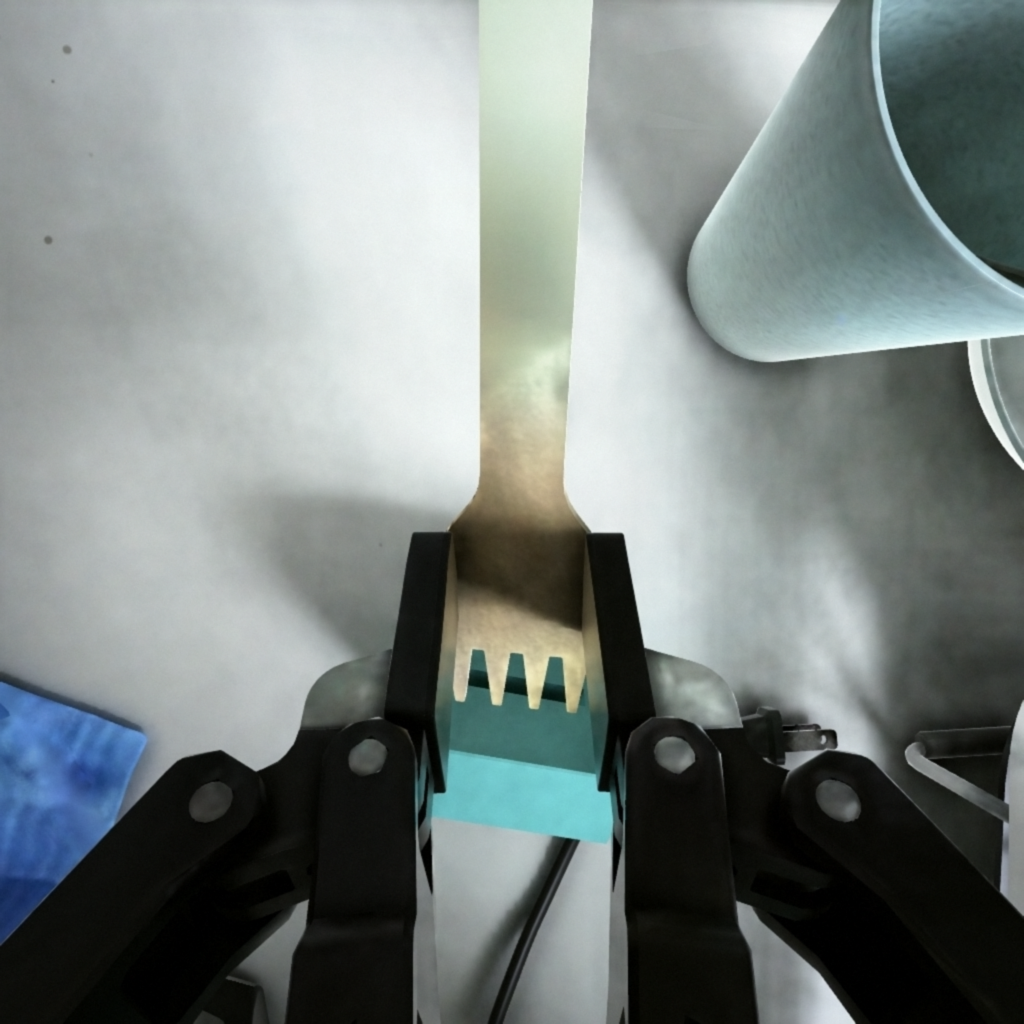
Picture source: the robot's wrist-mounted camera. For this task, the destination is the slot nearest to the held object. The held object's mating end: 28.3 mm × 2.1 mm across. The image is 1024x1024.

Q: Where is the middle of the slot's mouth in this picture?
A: [521, 686]

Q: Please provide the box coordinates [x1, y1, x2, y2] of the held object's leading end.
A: [454, 693, 577, 713]

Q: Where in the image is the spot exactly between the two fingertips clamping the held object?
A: [518, 571]

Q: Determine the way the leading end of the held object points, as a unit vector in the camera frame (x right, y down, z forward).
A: [-0.02, 0.87, 0.49]

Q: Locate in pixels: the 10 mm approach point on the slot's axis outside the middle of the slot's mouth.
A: [531, 656]

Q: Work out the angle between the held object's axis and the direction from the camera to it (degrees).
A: 46 deg

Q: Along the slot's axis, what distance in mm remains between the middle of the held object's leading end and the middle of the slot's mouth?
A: 16.6 mm

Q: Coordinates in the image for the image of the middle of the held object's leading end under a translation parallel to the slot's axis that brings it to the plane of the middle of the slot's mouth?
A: [497, 756]

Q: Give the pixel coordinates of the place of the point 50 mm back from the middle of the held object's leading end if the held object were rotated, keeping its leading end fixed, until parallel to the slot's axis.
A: [585, 498]

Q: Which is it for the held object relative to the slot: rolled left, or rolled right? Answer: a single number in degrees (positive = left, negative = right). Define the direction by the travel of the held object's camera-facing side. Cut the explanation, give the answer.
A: 7

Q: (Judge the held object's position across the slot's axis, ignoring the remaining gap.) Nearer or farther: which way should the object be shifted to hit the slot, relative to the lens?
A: Farther

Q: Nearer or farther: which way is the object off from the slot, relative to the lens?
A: Nearer

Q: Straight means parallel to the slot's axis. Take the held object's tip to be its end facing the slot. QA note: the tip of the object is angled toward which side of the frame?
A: Right

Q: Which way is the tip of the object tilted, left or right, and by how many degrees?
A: Right, 13 degrees

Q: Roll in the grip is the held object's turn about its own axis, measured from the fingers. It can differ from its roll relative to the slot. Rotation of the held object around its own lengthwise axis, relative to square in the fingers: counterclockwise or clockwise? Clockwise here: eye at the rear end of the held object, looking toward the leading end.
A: Clockwise
